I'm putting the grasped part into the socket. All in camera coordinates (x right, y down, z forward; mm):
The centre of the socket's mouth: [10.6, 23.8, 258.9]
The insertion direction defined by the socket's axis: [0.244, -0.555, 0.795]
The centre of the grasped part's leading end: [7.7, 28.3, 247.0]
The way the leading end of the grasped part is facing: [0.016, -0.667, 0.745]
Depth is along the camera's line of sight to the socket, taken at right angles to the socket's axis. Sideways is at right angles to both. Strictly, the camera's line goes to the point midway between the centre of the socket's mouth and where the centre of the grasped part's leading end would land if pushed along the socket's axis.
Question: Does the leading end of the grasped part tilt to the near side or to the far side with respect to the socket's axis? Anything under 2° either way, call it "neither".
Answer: Near side
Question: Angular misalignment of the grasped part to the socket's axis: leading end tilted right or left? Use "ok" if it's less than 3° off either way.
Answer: Left
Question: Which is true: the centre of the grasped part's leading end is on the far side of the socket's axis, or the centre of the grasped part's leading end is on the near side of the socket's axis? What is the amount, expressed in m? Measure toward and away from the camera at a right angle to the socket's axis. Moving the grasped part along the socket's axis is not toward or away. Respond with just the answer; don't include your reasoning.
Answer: 0.0031 m to the near side
